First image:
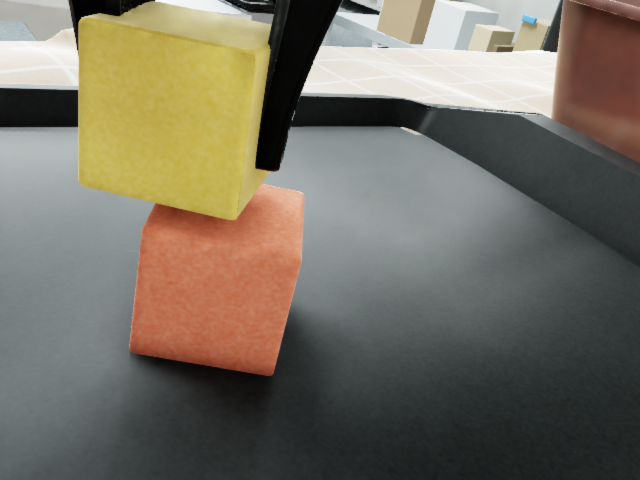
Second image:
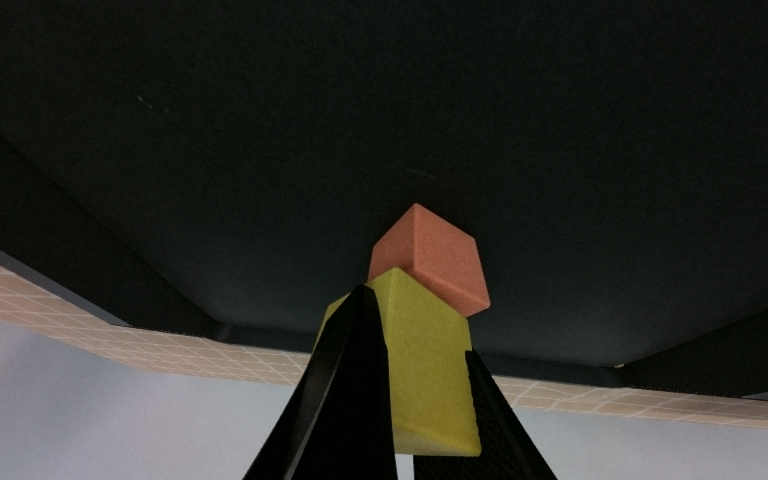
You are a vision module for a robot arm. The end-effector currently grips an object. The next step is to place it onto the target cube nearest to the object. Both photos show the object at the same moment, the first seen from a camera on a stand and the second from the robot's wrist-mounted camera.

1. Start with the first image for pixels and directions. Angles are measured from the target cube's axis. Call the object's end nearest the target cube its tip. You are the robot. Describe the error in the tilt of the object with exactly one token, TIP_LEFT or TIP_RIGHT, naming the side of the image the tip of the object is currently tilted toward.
TIP_RIGHT
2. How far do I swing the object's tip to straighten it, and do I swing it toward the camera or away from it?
2°, away from the camera
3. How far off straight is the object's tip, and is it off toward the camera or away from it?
2°, toward the camera
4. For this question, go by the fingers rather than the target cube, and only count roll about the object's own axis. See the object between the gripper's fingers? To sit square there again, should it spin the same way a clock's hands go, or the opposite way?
It should spin the opposite way to a clock's hands, by 9°.
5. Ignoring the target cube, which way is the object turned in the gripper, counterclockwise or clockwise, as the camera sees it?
It's turned clockwise in the gripper.
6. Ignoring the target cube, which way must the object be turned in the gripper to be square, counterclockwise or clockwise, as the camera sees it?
It must be turned counterclockwise in the gripper.
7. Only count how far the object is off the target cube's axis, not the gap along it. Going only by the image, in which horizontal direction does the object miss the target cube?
Leftward
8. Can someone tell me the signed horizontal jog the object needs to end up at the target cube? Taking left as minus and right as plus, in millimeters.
+12 mm
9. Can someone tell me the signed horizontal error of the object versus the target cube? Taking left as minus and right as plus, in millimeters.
-12 mm
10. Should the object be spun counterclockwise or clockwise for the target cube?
Counterclockwise
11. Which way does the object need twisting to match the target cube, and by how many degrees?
Counterclockwise, 10°
